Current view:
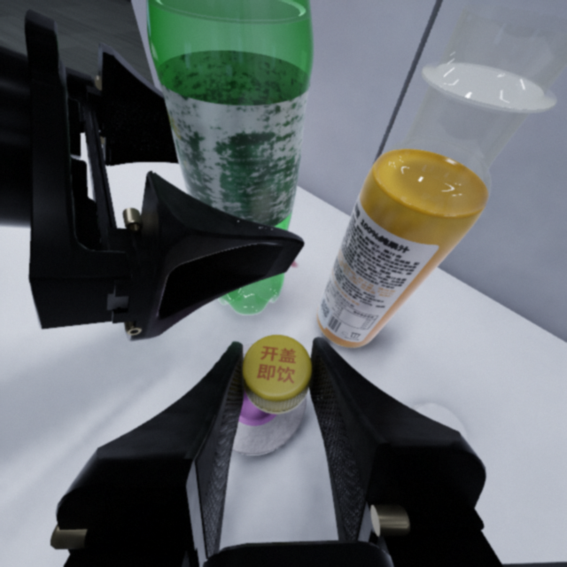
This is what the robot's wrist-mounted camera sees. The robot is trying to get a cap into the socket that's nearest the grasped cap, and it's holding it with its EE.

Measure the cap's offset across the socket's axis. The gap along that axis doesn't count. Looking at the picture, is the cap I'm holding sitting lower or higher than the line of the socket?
lower
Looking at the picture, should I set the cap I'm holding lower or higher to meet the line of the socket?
higher
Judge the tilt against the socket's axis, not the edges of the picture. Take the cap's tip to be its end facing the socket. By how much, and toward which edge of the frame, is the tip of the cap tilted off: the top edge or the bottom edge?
7° toward the bottom edge
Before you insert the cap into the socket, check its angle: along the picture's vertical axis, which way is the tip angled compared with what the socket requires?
Down
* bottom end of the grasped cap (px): x=276, y=379
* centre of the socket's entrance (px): x=255, y=392
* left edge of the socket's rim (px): x=231, y=392
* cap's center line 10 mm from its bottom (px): x=277, y=370
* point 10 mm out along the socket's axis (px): x=255, y=389
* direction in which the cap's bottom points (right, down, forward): [-0.04, 0.67, 0.74]
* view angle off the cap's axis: 22 degrees
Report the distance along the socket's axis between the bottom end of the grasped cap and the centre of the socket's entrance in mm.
Hard to tell from nearly end-on: about 51 to 71 mm. A side view would settle it.
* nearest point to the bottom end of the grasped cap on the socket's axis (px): x=253, y=365
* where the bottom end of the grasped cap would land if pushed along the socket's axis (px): x=272, y=402
